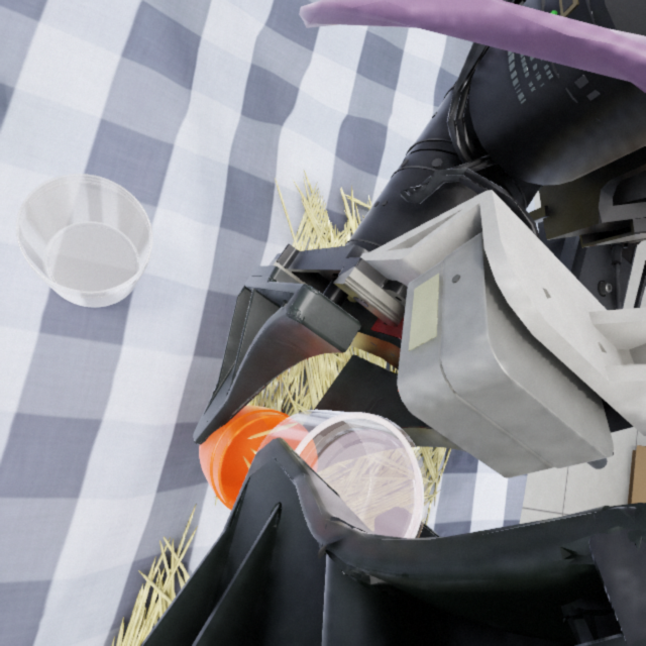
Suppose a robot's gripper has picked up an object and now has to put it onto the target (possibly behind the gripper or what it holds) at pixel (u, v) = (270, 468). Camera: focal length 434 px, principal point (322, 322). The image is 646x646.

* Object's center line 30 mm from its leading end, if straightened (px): (358, 506)
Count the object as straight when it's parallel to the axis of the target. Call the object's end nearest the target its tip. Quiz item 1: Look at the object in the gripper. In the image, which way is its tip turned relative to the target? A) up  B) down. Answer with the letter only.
B
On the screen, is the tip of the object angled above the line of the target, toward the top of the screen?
No
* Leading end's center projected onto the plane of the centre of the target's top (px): (276, 456)
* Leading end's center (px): (314, 479)
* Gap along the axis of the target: 38.1 mm
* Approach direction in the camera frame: [-0.44, 0.06, 0.90]
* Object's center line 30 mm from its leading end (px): (360, 499)
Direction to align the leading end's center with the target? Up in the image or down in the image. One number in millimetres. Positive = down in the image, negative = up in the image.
+4.5
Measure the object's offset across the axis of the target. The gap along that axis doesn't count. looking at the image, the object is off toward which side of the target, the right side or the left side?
the right side
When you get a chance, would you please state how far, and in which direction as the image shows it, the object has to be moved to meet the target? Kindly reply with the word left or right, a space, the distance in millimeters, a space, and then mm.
left 2.4 mm
